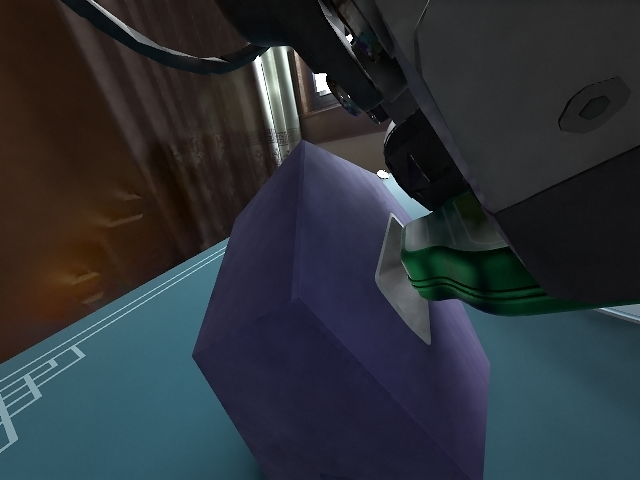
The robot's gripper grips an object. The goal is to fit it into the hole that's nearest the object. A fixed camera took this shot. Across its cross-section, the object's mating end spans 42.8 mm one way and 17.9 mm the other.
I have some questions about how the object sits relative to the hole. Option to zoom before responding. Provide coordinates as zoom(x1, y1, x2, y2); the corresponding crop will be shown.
zoom(300, 190, 510, 400)
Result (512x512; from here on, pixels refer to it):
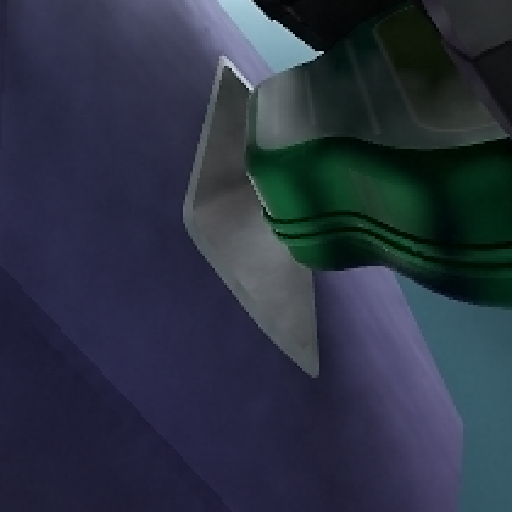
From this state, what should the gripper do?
Tilt the object's tail end 11° up in the image and 6° closer to the camera, pivoting on its leading end. Then push it straight in.
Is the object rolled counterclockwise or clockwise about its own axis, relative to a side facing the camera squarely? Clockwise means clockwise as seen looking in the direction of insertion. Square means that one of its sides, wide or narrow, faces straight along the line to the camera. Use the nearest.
Counterclockwise
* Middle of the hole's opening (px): x=259, y=177
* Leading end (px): x=261, y=174
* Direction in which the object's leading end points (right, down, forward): [-0.79, 0.32, 0.52]
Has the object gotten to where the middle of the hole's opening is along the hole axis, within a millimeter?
Yes
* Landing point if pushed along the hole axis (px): x=256, y=177
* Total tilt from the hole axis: 12°
